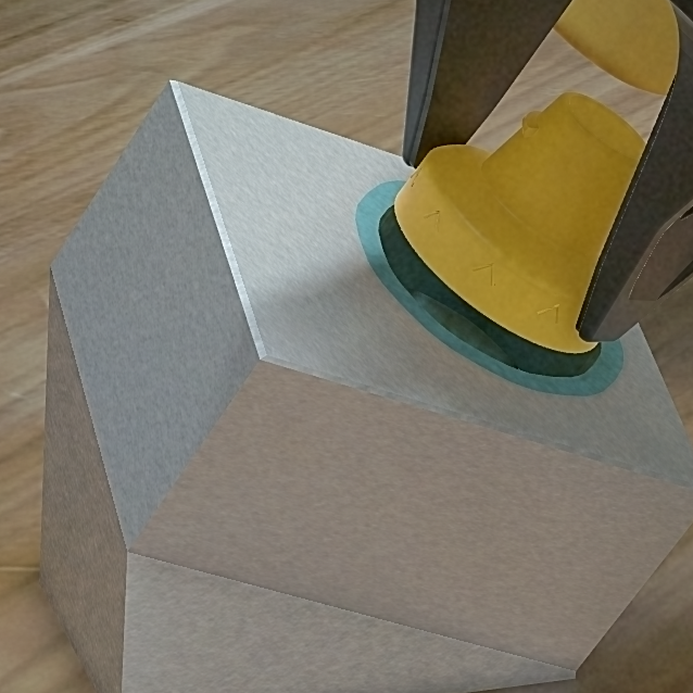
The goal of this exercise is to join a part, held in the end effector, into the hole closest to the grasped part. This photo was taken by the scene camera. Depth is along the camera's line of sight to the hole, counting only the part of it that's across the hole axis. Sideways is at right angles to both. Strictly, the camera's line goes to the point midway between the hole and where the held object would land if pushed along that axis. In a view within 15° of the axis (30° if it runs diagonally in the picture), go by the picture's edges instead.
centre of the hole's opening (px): (490, 286)
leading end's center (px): (496, 269)
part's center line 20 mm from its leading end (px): (568, 176)
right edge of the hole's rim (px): (596, 362)
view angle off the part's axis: 70°
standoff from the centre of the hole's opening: 3.2 mm
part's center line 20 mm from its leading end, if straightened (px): (562, 178)
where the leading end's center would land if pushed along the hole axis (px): (486, 283)

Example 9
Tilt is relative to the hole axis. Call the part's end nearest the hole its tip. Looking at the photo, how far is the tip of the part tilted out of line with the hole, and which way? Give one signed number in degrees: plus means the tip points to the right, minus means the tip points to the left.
-2°

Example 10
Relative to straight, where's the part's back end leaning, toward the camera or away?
It's leaning away from the camera.
